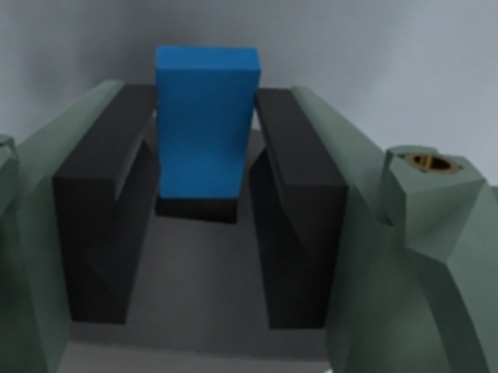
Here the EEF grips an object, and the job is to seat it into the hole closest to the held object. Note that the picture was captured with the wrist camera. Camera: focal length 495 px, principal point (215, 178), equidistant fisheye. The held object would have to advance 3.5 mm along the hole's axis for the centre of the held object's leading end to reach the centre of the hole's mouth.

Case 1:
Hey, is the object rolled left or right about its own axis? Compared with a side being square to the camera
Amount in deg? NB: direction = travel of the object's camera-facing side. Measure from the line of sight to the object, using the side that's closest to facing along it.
right, 5°
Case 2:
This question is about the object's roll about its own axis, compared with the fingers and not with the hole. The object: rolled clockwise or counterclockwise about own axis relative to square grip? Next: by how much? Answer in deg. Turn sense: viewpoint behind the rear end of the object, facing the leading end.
counterclockwise, 4°
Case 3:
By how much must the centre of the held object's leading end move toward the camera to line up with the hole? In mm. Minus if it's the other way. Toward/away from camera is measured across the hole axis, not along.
3.7
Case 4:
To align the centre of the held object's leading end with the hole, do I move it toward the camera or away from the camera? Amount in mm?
toward, 3.7 mm
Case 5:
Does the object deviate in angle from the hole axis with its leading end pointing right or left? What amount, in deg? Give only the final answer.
right, 5°
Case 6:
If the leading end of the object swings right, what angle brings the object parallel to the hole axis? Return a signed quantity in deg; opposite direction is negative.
-5
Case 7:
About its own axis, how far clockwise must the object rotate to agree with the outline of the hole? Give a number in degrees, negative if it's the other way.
4
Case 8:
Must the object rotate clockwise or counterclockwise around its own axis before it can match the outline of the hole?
clockwise
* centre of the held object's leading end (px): (198, 187)
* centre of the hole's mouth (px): (196, 206)
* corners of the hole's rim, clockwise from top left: (156, 188), (237, 197), (236, 224), (152, 215)
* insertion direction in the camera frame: [-0.16, 0.59, 0.79]
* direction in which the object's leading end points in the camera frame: [-0.07, 0.60, 0.80]
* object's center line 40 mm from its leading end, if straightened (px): (225, 73)
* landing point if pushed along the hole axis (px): (197, 195)
